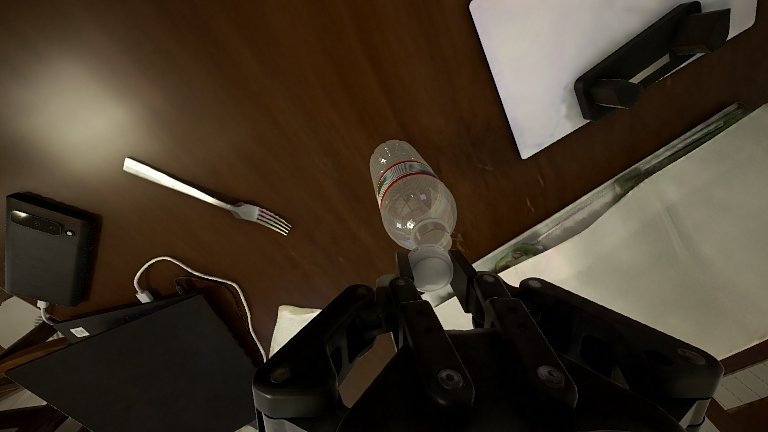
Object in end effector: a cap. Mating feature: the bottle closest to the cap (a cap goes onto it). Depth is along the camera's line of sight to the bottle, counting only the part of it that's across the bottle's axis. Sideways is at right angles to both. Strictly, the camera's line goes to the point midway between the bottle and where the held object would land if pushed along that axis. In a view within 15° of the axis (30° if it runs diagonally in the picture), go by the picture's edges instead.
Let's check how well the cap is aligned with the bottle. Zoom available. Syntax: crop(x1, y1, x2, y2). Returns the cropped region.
crop(370, 210, 470, 310)
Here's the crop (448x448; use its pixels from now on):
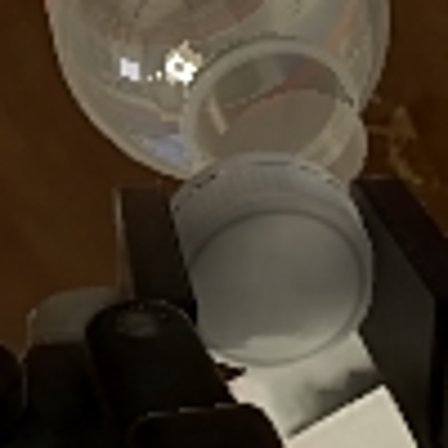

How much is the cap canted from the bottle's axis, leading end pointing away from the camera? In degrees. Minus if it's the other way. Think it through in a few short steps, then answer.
If it were straight, the cap would be seen about 42° from end-on
It's seen about 33° from end-on
Its tail end leans 42 - 33 = 9° closer to the camera, so its leading end points farther from the camera
So: 9

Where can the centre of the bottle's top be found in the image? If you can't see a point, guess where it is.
[290, 158]

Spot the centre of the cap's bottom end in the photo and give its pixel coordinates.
[257, 241]

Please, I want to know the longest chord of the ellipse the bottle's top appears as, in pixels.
161

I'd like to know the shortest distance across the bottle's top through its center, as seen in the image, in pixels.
125

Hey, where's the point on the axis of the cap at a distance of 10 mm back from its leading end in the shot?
[271, 281]

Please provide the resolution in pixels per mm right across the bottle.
6.5

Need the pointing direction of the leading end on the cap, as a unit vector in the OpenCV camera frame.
[-0.03, -0.36, 0.93]

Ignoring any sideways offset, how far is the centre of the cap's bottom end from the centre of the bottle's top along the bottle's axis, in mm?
18.8 mm

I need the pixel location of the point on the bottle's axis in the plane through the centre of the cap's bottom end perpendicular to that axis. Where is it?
[328, 234]

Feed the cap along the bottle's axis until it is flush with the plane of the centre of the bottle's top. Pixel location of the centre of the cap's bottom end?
[225, 164]
